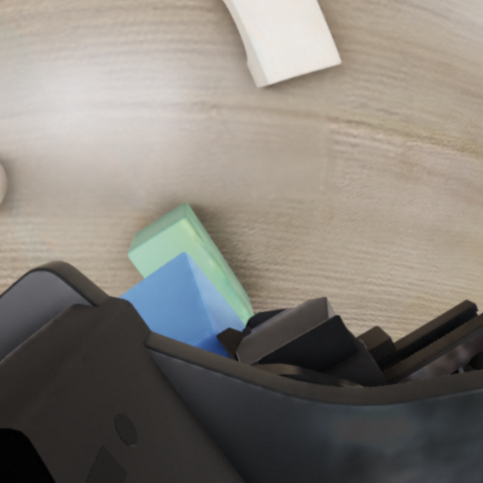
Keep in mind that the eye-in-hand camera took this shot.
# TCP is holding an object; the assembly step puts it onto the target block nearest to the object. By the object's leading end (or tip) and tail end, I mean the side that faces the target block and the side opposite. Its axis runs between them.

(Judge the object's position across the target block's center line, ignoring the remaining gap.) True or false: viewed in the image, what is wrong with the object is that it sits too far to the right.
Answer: True
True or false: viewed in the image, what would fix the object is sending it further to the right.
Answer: False
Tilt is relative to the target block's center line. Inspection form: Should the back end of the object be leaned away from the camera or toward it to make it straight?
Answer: The back end should be leaned 9° toward the camera.
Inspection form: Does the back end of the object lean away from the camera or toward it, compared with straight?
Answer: The back end leans 9° away from the camera.
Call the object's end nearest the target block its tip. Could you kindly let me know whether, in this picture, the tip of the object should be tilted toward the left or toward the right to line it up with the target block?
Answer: The tip should be tilted toward the right.
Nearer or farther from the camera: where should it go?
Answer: farther
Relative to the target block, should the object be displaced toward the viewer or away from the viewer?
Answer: Away from the viewer
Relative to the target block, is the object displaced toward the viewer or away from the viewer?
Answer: Toward the viewer
